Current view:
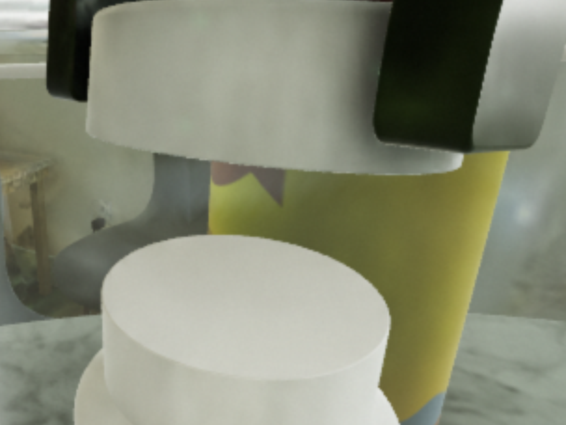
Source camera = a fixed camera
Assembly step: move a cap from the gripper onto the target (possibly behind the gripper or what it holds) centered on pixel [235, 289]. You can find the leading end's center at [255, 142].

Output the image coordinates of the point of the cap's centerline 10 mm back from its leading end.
[266, 67]
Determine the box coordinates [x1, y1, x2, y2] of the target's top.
[101, 234, 390, 378]
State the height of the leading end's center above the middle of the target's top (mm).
22 mm
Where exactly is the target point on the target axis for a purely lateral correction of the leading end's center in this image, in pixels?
[245, 146]
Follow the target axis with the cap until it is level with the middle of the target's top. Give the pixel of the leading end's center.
[245, 284]
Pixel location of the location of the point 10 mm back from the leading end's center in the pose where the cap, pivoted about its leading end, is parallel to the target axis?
[261, 68]
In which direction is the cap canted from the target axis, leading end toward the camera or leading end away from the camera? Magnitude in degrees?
Toward, 8°
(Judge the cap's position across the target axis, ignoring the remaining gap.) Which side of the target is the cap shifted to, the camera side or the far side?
The far side, 2 mm.
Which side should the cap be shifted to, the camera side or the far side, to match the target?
The camera side, 2 mm.
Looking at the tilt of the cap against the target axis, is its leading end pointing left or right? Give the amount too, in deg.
Left, 4°
